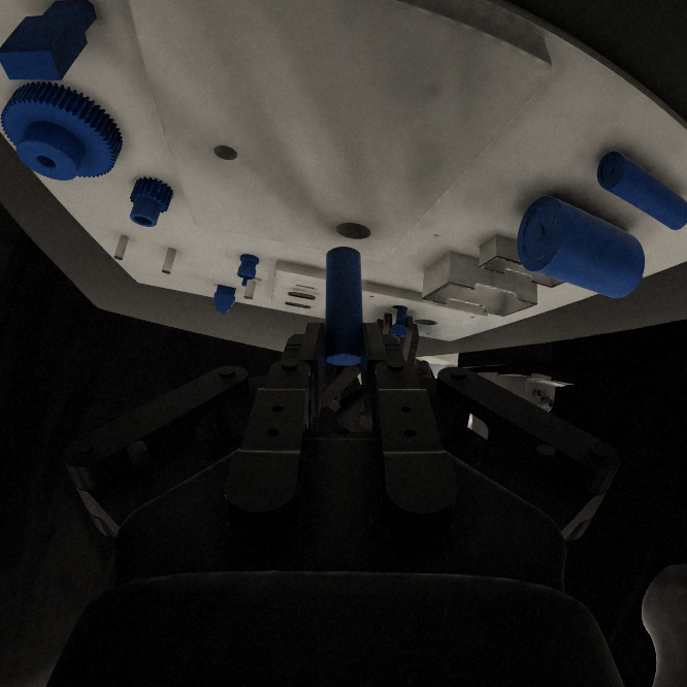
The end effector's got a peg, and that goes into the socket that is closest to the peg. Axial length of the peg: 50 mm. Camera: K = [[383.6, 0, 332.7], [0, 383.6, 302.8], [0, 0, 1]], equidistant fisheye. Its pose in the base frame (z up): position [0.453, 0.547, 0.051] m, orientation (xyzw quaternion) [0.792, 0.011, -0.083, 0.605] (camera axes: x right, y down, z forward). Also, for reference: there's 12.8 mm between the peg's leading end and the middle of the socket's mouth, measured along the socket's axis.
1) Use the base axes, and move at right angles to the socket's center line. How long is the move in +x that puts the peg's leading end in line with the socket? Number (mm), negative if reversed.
3.0
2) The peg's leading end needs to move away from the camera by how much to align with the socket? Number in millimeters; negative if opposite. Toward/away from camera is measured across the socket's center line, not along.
-0.2
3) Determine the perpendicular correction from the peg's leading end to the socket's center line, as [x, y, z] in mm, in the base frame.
[3.0, -0.1, 0.0]
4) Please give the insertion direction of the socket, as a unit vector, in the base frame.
[0.00, 0.00, -1.00]
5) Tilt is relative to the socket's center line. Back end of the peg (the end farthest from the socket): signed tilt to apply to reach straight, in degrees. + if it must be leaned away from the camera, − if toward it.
10°
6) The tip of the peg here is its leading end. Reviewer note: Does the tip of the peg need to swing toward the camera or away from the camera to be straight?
The tip needs to swing 10° toward the camera.
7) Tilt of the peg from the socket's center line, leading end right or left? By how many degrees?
left, 8°
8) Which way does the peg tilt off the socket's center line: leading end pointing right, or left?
left
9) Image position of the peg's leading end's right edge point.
(360, 256)
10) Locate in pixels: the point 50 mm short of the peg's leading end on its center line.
(343, 359)
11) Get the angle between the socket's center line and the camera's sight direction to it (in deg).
64°
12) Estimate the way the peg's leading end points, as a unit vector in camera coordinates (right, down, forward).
[0.01, -0.91, 0.42]
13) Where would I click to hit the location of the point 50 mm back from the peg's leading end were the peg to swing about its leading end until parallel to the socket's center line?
(327, 362)
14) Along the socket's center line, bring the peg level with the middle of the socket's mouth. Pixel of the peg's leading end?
(347, 230)
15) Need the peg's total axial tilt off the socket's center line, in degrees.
13°
